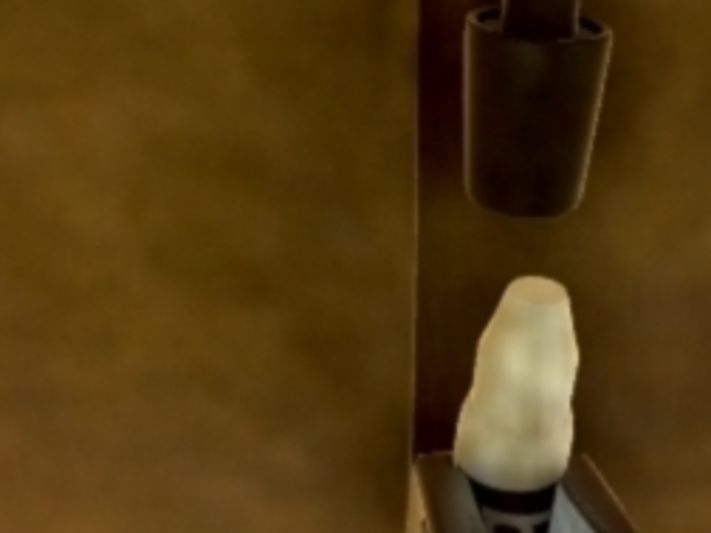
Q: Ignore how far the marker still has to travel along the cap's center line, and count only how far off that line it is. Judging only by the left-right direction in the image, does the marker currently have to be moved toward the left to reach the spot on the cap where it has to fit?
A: Yes
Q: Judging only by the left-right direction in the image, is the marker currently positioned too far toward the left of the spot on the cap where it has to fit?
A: No
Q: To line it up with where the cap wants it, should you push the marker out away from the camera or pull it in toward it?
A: Pull in
